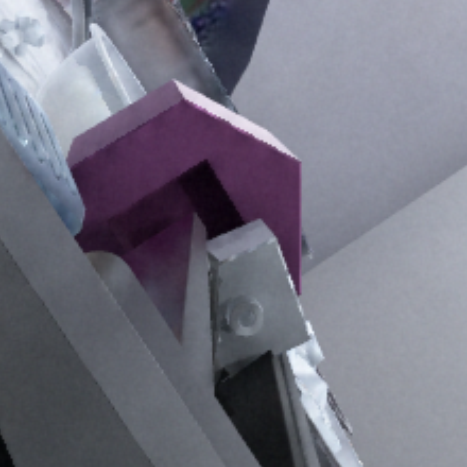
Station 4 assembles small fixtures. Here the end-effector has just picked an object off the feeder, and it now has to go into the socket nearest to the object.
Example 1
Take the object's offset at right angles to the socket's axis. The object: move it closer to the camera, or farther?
Closer
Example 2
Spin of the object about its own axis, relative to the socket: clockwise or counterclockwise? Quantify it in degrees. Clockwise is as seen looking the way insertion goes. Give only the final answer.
Clockwise, 10°
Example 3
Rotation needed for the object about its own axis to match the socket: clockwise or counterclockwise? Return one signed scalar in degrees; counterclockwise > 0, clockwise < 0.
10
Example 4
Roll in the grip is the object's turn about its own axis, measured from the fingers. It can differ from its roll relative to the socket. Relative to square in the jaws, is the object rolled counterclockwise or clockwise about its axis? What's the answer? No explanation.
Clockwise
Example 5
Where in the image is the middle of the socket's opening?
(185, 236)
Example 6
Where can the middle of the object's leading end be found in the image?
(230, 285)
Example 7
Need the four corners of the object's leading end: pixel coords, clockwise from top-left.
(164, 258), (259, 217), (293, 310), (199, 353)
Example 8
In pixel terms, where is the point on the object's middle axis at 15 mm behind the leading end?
(245, 316)
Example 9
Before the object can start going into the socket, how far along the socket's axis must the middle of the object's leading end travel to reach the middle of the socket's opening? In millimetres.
2.8 mm
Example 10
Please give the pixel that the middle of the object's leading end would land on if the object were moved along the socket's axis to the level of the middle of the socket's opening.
(227, 279)
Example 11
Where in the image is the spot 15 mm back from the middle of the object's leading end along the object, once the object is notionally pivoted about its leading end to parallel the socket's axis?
(243, 321)
